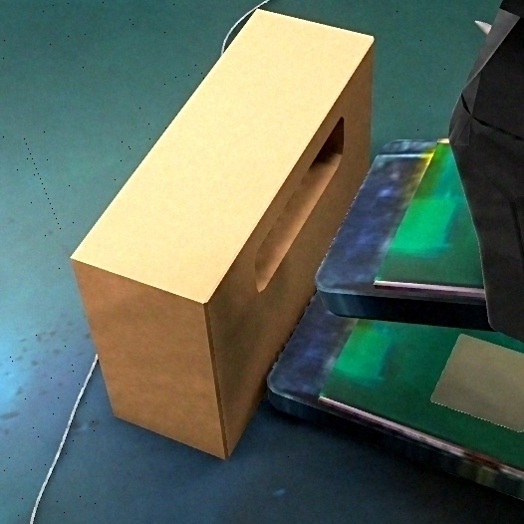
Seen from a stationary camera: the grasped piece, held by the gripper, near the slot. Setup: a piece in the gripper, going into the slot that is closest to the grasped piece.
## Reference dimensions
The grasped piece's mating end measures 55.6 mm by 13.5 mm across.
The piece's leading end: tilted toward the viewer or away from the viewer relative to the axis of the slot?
Away
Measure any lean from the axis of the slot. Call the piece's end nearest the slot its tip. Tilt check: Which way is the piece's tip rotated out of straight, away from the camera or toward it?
The tip is rotated 13° away from the camera.
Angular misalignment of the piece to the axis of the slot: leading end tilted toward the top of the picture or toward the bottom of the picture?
Down
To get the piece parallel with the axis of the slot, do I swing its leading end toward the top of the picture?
Yes
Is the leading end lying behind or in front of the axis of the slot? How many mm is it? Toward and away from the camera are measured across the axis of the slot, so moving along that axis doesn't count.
In front, 18.4 mm
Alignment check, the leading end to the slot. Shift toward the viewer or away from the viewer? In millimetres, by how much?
Away, 18.4 mm
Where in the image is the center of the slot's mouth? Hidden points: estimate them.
(302, 203)
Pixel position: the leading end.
(353, 224)
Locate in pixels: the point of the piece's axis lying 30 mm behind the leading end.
(463, 229)
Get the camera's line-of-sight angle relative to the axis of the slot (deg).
73°
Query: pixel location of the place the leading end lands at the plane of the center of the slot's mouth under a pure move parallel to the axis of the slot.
(280, 202)
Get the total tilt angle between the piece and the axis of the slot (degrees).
18°
